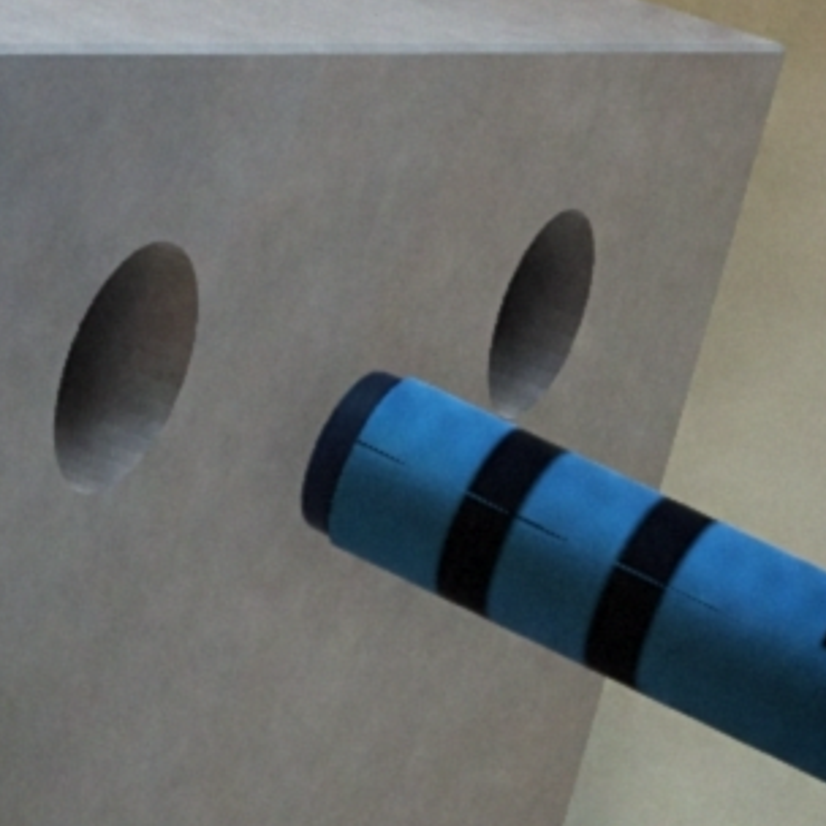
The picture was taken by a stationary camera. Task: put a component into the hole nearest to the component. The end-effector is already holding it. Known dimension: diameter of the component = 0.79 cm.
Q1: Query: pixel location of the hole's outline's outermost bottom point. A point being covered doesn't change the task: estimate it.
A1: (80, 492)
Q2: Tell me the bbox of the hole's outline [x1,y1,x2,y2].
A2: [53, 240, 198, 493]
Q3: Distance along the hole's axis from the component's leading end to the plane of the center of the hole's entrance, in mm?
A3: 10.8 mm
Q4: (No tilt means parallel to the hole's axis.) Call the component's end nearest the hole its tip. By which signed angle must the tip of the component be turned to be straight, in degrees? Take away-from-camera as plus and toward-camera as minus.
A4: +7°
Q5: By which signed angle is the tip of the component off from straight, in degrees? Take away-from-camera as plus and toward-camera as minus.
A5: -7°
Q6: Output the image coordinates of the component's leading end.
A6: (338, 445)
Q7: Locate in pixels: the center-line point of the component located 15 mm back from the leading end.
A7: (650, 593)
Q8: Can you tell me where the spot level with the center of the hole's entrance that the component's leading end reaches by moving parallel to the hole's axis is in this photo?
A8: (125, 365)
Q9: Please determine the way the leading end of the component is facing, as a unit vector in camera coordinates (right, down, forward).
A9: [-0.86, -0.41, 0.29]
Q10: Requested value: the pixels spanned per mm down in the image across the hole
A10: 23.0
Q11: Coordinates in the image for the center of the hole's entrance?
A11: (127, 367)
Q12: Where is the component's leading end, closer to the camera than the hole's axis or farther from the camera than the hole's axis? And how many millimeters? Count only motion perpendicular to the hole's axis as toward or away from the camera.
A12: 0.3 mm closer
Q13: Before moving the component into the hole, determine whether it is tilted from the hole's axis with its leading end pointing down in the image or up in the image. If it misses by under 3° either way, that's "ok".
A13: up
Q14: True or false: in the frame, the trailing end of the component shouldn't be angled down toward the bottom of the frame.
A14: True
